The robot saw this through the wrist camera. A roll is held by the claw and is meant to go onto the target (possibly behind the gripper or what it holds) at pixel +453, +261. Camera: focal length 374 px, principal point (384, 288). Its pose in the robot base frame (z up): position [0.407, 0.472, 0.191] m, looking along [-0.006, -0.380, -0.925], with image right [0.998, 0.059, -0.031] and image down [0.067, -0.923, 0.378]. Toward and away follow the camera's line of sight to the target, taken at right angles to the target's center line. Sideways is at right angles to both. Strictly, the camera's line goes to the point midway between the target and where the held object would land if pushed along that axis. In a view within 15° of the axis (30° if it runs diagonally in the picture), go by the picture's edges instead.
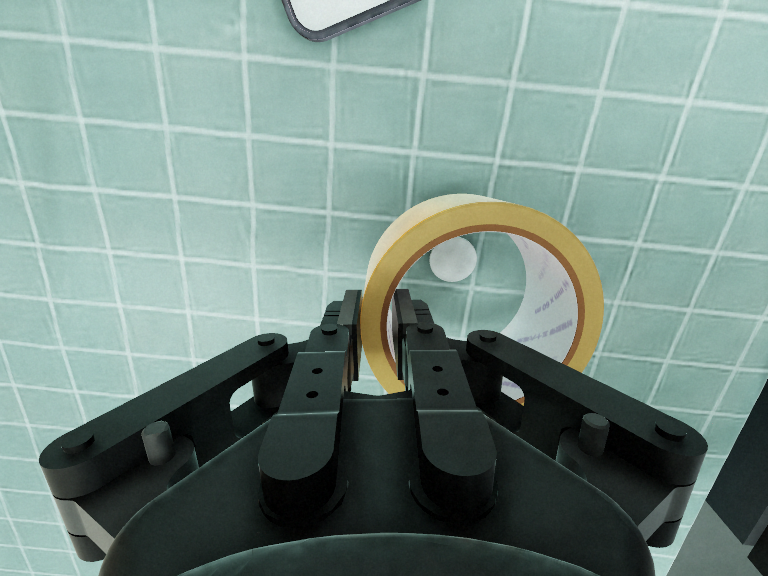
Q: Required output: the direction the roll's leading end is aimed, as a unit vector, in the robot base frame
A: [-0.03, -0.09, -1.00]
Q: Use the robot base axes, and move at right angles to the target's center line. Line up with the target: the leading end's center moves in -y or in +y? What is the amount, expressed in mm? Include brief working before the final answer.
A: Move right ≈ 4.4 mm, along [0.88, 0.48, 0.00]
Move away from the camera ≈ -0.9 mm, along [0.48, -0.88, 0.00]
y: 4.4 × 0.48 + -0.9 × -0.88 = 2.9 mm
Answer: +y, 2.9 mm
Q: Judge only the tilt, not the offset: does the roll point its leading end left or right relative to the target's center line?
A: Left
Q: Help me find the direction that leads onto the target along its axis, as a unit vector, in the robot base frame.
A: [0.00, 0.00, -1.00]
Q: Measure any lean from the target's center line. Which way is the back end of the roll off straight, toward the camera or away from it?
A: Toward the camera, by 4°.
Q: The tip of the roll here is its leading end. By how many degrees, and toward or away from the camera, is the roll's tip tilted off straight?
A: 4 degrees, away from the camera.
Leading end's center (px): (455, 286)
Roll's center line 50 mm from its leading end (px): (479, 322)
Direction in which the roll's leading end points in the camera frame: [0.00, -0.29, 0.96]
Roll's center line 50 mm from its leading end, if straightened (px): (474, 332)
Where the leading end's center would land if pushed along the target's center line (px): (447, 265)
